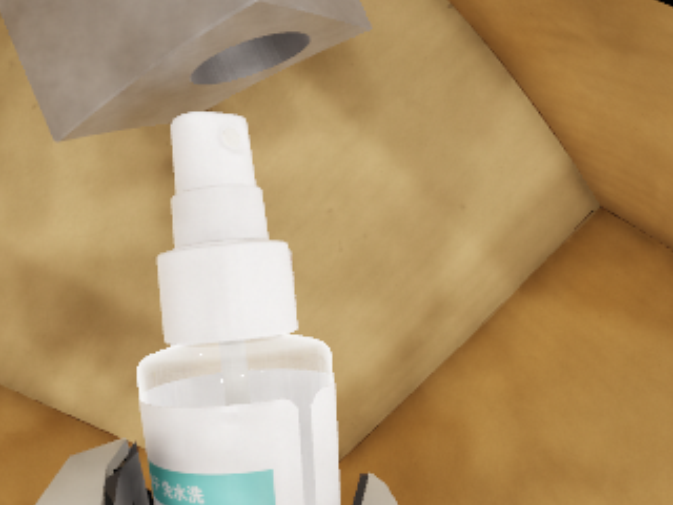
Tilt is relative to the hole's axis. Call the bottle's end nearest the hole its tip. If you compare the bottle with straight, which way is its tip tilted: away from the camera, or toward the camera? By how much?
Away from the camera, 7 degrees

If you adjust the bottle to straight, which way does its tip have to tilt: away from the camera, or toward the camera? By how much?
Toward the camera, 7 degrees

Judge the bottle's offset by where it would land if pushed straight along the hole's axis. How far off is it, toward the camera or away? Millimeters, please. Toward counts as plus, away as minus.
+9.4 mm

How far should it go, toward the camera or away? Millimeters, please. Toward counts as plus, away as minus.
-9.4 mm

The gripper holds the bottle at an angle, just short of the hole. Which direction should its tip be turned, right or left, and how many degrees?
Left, 15 degrees

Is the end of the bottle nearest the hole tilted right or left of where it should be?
right

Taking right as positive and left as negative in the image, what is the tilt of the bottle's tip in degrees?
15°

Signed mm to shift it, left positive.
-12.8 mm
